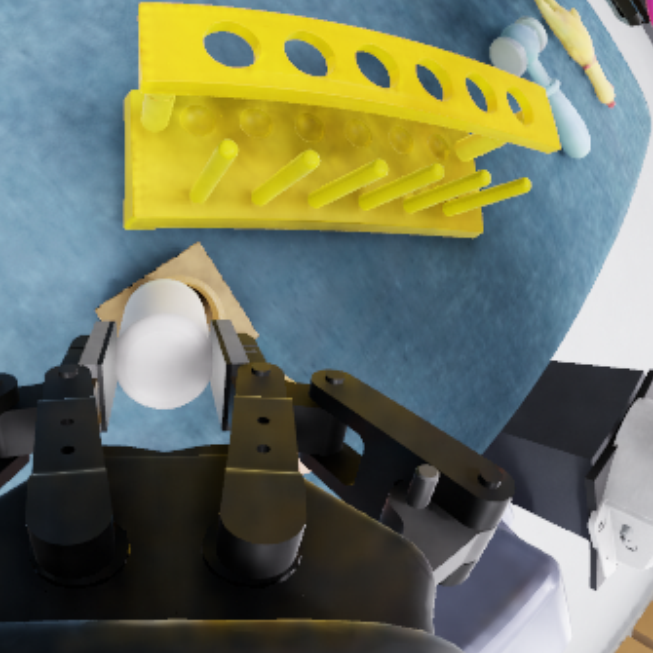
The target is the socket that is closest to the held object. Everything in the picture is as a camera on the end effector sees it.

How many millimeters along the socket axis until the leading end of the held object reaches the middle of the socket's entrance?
Hard to tell from nearly end-on: about 0 to 18 mm. A side view would settle it.
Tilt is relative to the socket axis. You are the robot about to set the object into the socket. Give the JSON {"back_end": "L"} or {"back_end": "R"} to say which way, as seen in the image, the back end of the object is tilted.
{"back_end": "L"}
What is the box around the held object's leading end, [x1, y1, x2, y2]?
[123, 278, 204, 357]
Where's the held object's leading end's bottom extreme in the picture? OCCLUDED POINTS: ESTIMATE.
(164, 357)
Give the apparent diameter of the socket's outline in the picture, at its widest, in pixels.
81 px
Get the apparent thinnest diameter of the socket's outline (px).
79 px
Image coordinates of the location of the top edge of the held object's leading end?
(164, 278)
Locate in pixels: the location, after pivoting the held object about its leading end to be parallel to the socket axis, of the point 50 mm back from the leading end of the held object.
(178, 323)
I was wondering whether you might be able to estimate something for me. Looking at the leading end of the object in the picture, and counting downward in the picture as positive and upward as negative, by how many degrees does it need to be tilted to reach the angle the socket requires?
+13°
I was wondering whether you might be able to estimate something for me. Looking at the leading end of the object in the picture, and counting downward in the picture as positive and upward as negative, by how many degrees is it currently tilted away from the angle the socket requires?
-13°
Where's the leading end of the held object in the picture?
(164, 319)
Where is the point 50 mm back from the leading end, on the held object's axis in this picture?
(166, 355)
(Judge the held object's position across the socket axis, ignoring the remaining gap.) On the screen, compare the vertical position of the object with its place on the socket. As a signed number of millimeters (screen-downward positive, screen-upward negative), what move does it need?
+1.7 mm
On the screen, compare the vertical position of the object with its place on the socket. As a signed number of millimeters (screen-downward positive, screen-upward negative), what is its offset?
-1.7 mm
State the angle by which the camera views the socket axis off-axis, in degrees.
8°
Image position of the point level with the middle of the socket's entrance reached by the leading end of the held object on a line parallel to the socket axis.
(163, 318)
